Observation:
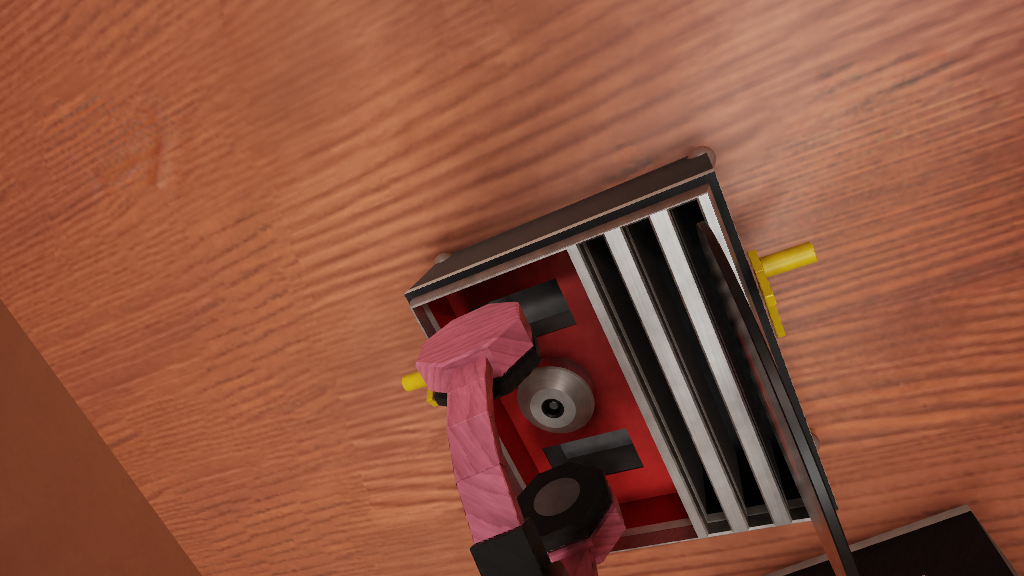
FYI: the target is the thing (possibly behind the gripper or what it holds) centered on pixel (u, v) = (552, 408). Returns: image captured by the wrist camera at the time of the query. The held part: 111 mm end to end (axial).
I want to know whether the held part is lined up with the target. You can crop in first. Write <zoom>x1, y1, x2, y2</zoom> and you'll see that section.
<zoom>370, 220, 690, 540</zoom>
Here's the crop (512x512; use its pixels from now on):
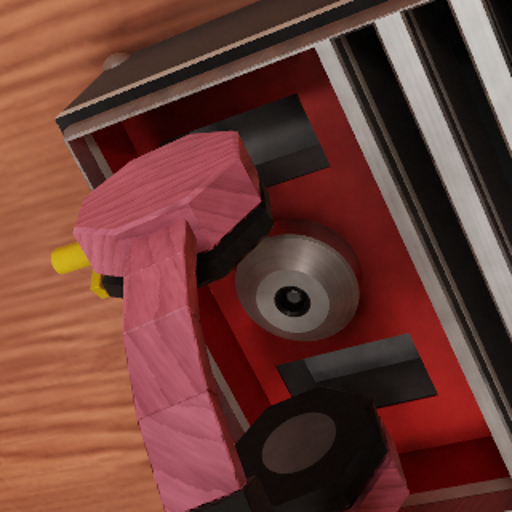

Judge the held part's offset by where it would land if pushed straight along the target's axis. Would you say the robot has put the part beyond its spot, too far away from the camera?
No

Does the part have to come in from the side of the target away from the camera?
No

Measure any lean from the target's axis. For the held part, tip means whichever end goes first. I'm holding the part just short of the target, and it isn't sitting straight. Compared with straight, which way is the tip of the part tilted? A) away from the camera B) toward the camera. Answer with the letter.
A

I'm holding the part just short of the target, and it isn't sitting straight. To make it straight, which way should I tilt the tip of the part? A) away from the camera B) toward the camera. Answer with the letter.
B

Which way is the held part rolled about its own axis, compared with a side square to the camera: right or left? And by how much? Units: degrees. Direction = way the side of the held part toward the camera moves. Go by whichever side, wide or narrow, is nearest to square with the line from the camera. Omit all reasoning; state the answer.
Left, 22°

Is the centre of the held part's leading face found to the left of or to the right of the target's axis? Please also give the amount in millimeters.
Left, 12.2 mm

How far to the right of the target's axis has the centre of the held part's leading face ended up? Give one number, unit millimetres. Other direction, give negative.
-12.2

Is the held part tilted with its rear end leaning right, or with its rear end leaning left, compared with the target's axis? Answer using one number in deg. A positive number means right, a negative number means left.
13

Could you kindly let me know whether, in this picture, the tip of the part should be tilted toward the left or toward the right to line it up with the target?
The tip should be tilted toward the right.
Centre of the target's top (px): [292, 301]
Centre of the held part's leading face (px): [245, 306]
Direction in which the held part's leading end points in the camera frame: [-0.01, -0.31, 0.95]
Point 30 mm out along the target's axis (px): [272, 365]
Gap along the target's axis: 12.5 mm
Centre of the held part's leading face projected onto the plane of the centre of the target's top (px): [255, 282]
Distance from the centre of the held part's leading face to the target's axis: 12.4 mm
